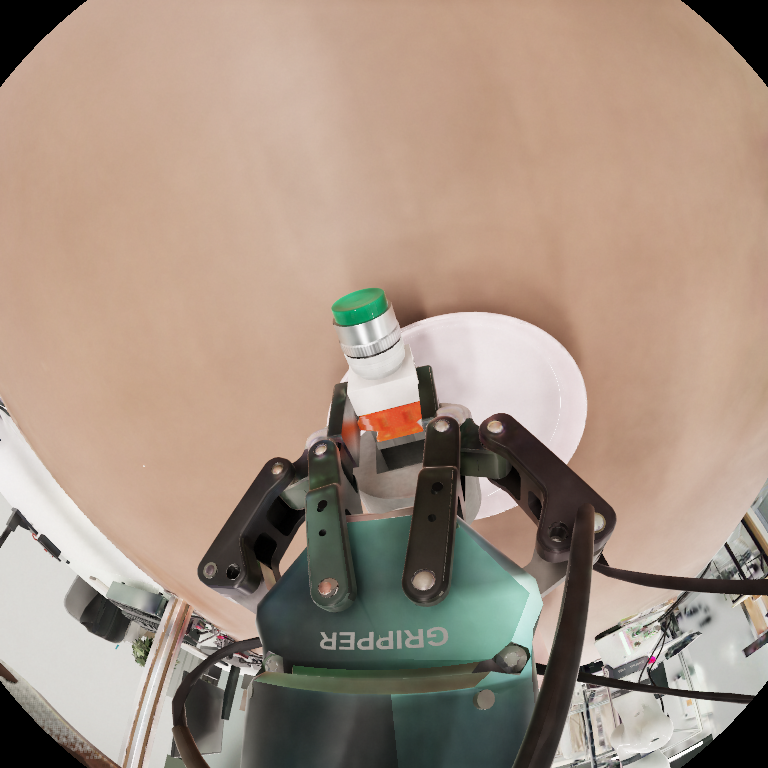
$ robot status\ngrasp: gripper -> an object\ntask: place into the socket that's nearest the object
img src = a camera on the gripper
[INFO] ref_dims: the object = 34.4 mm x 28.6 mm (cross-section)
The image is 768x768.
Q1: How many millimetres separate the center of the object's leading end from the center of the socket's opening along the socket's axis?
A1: 3.5 mm

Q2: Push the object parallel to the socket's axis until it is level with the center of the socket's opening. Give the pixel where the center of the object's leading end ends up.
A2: (406, 441)

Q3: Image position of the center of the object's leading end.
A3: (404, 437)

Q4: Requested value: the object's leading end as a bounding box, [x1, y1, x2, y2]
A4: [377, 424, 432, 450]

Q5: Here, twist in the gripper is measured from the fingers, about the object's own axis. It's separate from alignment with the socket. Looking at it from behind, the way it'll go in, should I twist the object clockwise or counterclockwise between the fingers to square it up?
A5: clockwise

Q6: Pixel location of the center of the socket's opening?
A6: (406, 447)

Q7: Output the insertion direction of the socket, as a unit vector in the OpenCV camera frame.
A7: [0.30, 0.83, 0.47]

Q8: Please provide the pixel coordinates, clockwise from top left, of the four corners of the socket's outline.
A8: (375, 439), (434, 423), (443, 456), (376, 474)

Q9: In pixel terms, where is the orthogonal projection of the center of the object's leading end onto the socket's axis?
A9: (405, 442)

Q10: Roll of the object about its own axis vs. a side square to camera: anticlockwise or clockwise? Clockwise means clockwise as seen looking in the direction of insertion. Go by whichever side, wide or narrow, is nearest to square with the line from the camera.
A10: Clockwise

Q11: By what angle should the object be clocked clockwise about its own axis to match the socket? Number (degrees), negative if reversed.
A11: -1

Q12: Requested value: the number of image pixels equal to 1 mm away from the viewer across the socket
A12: 1.2

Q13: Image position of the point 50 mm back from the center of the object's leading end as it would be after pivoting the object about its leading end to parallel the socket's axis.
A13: (376, 357)

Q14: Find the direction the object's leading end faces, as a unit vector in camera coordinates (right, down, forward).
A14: [0.27, 0.78, 0.56]

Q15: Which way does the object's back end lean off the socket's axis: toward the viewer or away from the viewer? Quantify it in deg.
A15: Toward, 6°

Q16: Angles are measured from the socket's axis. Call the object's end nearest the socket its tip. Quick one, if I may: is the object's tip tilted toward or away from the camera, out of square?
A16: Away

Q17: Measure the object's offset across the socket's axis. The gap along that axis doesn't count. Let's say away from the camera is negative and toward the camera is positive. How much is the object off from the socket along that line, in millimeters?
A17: -4.8 mm
